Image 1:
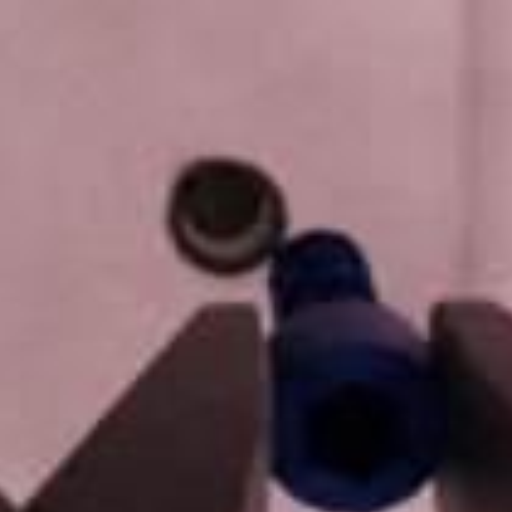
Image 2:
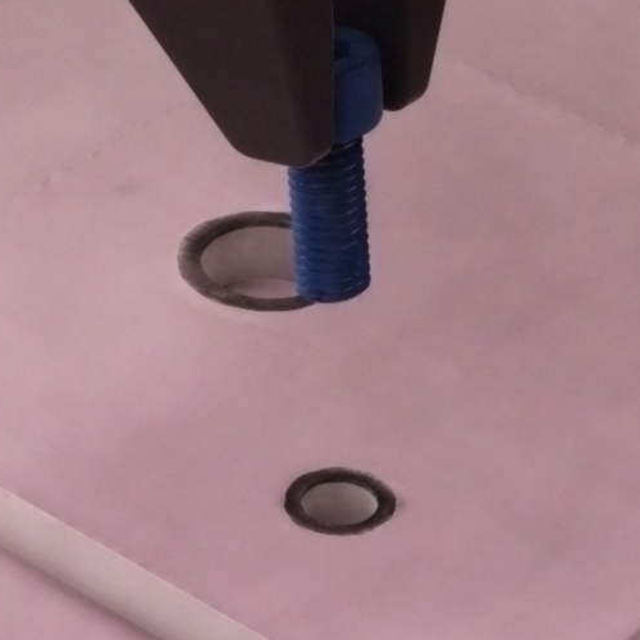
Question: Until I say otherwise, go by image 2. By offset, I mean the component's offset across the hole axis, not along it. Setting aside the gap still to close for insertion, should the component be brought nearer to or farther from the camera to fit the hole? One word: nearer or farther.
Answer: farther

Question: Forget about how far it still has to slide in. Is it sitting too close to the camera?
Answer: Yes

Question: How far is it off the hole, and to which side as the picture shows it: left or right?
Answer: 2 mm to the left

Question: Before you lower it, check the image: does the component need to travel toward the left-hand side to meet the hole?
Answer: No

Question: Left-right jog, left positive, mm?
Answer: -2 mm

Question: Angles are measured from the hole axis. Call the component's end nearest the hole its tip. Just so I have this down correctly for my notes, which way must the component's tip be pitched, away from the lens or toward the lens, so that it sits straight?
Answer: Away

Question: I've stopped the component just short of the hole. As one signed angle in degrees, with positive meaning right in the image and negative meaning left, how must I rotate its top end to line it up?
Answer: 6°

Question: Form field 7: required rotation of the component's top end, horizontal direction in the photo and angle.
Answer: Right, 6°

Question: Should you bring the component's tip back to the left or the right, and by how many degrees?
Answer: The left, 6°
